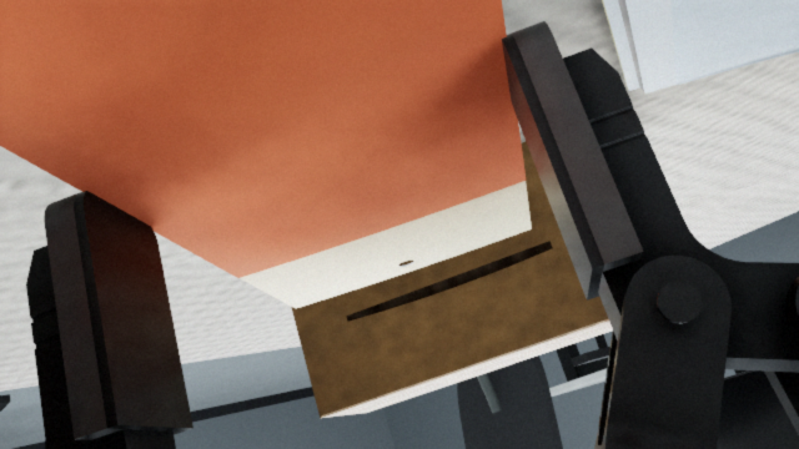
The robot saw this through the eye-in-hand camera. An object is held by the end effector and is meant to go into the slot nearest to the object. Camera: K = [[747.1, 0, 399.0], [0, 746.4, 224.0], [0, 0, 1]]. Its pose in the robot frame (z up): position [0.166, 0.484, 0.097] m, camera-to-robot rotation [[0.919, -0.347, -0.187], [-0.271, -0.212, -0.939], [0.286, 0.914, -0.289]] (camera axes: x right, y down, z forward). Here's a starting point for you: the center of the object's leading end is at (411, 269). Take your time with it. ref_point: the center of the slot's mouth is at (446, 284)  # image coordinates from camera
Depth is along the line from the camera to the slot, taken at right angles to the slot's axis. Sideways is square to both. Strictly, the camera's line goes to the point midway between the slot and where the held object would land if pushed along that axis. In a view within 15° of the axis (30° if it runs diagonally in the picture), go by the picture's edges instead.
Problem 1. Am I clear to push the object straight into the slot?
Not yet. Tilt the object's rear end 7.7 degrees down in the image and 3.3 degrees away from the camera, pivoting on its leading end. Then guide it straight in.
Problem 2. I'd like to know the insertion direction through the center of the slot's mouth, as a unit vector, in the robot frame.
[0.05, -1.00, 0.00]
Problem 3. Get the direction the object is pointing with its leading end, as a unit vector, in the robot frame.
[-0.09, -0.99, 0.06]
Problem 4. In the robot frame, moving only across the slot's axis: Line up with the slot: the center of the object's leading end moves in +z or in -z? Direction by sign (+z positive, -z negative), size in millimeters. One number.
-0.2
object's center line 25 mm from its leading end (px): (391, 245)
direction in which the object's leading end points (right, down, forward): [0.21, 0.29, 0.93]
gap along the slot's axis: 36.0 mm
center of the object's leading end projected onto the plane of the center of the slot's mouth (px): (446, 285)
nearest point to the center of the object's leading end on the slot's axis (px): (412, 268)
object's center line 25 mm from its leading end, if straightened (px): (380, 255)
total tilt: 8.4 degrees
